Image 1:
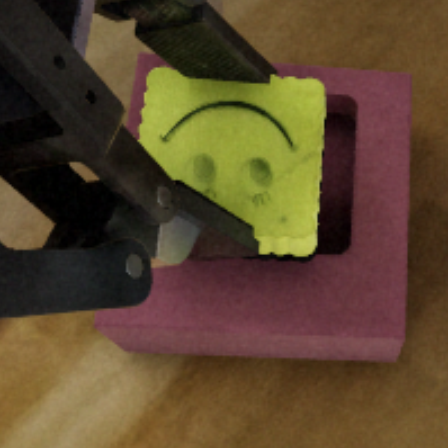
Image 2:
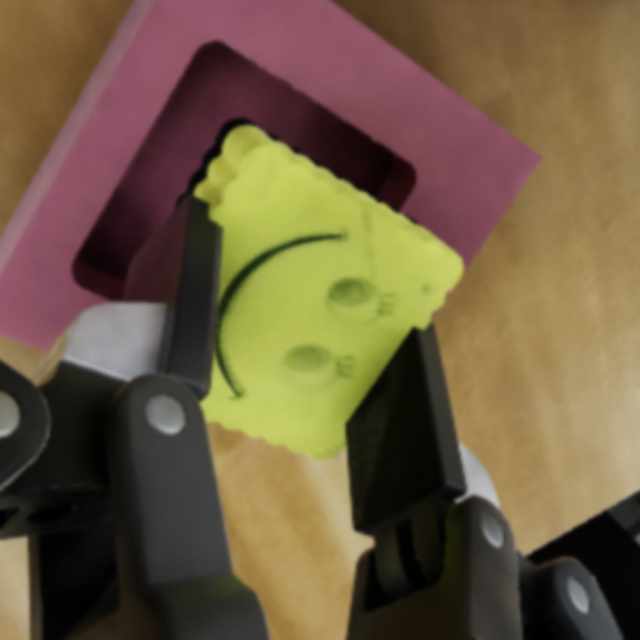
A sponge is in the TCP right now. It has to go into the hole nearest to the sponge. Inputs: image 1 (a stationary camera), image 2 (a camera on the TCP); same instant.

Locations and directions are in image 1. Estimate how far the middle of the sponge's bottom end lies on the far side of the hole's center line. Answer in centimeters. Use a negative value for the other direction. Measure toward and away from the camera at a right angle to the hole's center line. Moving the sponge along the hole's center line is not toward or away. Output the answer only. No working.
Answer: -0.48
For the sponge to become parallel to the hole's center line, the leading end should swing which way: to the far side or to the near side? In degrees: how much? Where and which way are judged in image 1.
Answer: 0°
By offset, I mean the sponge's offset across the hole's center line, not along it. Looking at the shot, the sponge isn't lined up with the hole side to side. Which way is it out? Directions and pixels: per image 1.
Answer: Left
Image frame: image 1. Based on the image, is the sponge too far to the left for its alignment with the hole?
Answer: Yes
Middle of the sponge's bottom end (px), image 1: (238, 181)
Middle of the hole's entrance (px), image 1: (265, 167)
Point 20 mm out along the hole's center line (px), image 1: (259, 138)
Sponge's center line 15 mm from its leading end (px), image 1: (232, 160)
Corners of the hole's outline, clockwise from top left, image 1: (184, 82), (358, 95), (350, 256), (161, 246)
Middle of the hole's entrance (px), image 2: (253, 222)
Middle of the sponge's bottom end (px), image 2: (269, 273)
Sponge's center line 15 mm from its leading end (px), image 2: (289, 305)
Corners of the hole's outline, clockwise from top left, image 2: (207, 30), (424, 172), (290, 375), (61, 280)
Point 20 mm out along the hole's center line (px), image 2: (278, 259)
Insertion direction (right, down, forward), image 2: [-0.31, -0.35, 0.88]
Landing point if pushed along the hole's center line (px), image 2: (264, 264)
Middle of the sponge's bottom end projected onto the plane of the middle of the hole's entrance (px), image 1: (240, 186)
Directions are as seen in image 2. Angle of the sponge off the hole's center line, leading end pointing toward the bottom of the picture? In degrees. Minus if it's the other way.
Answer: 0
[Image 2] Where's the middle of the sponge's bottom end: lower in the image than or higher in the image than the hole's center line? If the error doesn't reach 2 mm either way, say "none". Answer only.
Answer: Lower
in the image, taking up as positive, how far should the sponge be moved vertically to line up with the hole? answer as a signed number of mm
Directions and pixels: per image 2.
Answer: +9.9 mm
